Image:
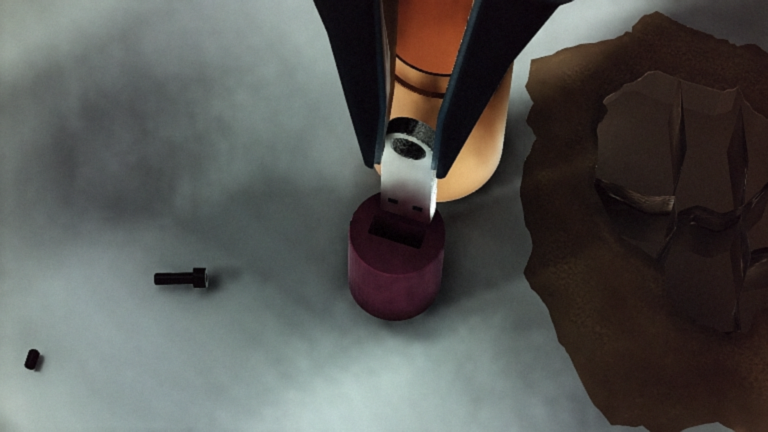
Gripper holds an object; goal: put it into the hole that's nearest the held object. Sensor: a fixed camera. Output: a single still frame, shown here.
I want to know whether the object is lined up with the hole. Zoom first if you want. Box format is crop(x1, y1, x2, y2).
crop(340, 110, 510, 280)
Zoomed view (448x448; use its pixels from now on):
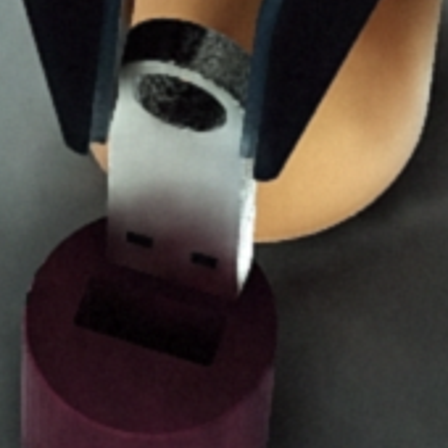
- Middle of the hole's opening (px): (150, 320)
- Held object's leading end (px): (178, 261)
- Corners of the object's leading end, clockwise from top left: (121, 219), (252, 260), (235, 303), (105, 261)
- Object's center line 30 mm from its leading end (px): (186, 97)
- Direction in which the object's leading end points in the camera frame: [-0.01, 0.46, 0.89]
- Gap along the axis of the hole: 1.7 mm
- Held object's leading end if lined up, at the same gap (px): (151, 312)
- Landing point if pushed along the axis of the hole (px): (178, 269)
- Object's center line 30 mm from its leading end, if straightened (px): (189, 103)
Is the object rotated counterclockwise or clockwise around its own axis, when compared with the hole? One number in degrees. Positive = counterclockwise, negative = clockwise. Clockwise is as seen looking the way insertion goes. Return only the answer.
-0.5
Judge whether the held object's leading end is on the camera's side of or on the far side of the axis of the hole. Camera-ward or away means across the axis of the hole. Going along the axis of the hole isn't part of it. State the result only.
Far side
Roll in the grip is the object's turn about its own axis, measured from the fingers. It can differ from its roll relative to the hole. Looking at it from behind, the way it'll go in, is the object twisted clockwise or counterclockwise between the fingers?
clockwise
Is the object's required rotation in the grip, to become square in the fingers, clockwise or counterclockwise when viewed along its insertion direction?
Counterclockwise
